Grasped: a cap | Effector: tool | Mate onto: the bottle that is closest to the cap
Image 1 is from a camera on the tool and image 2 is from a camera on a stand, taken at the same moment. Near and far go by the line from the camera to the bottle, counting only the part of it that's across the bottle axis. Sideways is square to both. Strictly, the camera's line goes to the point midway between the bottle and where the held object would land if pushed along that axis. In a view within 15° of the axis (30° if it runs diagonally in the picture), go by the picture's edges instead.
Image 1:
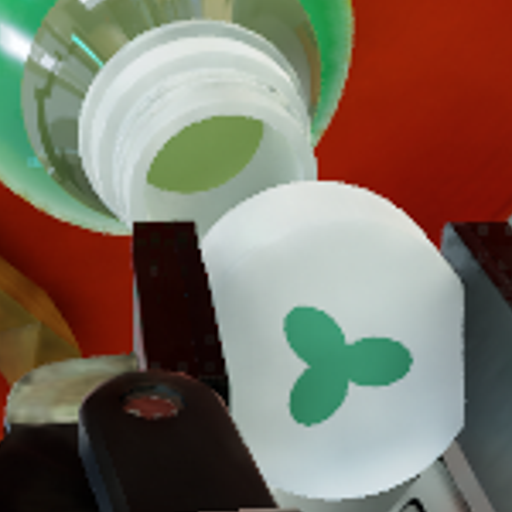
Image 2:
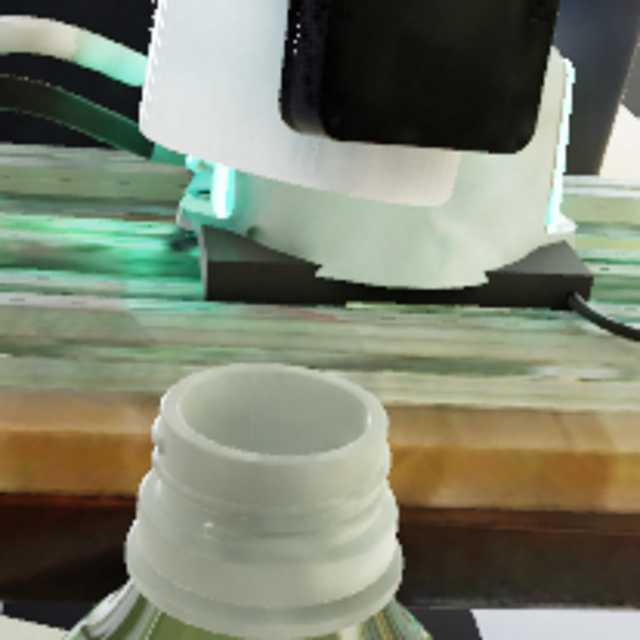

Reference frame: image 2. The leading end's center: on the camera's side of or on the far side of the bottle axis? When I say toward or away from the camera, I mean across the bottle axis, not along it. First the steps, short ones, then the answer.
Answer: Image 2: leading end at [294, 169], bottle at [274, 409]
Image 1: leading end at [312, 310], bottle at [223, 190]
Let g be the gap along the axis, d the offset away from image 2's camera, and s the offset to the right in image 2
s ≈ 0.4 mm
In image 2 it looks 23.1 mm out along the axis: 0.9 g + 0.44 d = 23.1
In image 1 it looks 16.3 mm out along the axis: 0.49 g - 0.68 d - 0.55 s = 16.3
Solving: g = 27.8 mm, d = -4.3 mm
Answer: Camera's side
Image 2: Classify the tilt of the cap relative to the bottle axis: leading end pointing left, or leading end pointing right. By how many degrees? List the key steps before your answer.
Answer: Leading end at [294, 169]
10 mm back along its center line: [316, 60]
If it were straight, that would be at [302, 60]
The difference has a component of 14.4 px right
At about 10.81 px/mm, that's 14.4 / 10.81 = 1.3 mm
Its tail end leans asin(1.3 / 10) = 7° that way, so its leading end points left
Answer: Left, 7 degrees
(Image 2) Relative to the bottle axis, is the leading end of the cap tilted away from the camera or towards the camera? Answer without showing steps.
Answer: Towards
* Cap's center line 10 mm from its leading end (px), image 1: [328, 341]
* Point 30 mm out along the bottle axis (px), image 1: [283, 311]
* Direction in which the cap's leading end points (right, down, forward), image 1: [-0.02, -0.11, 0.99]
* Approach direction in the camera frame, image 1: [-0.13, -0.31, 0.94]
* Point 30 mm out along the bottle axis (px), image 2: [293, 134]
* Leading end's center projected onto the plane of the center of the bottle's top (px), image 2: [277, 426]
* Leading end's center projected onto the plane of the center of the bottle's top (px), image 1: [253, 199]
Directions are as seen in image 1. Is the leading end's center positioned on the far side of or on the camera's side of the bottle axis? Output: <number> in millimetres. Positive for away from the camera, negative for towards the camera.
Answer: 3.0
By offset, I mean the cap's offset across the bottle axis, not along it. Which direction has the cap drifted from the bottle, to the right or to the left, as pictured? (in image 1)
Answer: It has drifted to the right.
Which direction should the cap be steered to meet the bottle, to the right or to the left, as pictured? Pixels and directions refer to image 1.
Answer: It should be steered to the left.
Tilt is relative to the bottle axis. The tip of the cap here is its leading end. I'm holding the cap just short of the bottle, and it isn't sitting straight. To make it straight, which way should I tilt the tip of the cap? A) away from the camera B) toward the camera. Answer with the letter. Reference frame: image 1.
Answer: B
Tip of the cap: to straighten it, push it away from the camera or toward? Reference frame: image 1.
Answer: Toward
